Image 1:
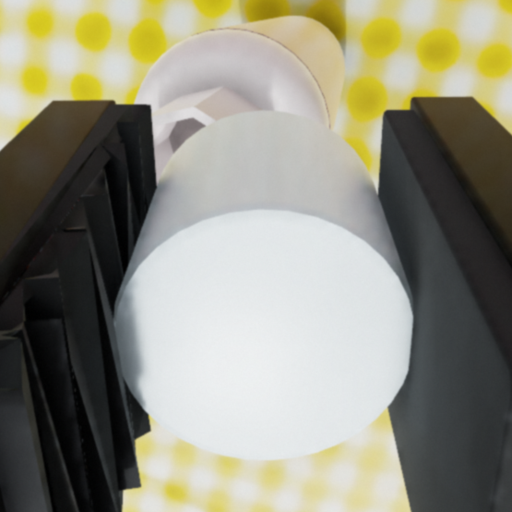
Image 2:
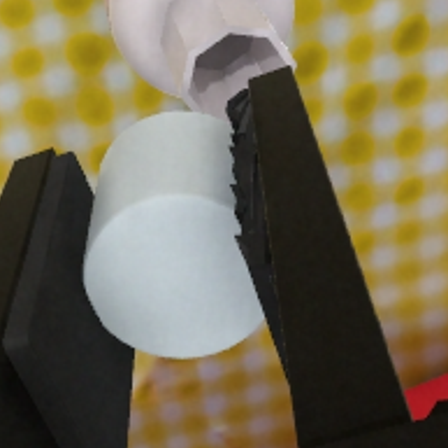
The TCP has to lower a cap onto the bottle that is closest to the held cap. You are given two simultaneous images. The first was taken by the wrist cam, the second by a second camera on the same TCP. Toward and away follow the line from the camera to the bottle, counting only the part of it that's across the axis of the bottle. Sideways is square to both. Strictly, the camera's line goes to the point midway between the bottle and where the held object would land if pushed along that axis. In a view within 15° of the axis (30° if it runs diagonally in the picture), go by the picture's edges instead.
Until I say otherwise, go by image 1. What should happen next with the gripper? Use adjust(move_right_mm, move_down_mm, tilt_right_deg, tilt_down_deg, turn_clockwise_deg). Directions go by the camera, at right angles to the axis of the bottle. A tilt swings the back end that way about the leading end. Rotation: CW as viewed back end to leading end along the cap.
adjust(-15.0, 1.3, -8, -7, 0)
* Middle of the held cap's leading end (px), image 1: (266, 220)
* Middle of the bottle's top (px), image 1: (186, 178)
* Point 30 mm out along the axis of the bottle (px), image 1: (118, 248)
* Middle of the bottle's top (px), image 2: (238, 79)
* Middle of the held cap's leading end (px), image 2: (181, 186)
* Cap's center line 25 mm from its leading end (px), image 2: (180, 278)
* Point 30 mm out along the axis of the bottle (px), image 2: (282, 169)
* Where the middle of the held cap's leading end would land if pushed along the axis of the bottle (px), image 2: (160, 119)
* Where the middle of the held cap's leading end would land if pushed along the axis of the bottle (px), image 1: (287, 173)

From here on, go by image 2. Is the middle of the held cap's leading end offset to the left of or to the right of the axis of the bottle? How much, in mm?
Left, 14.9 mm

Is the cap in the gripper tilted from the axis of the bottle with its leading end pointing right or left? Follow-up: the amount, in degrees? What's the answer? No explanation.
Right, 8°
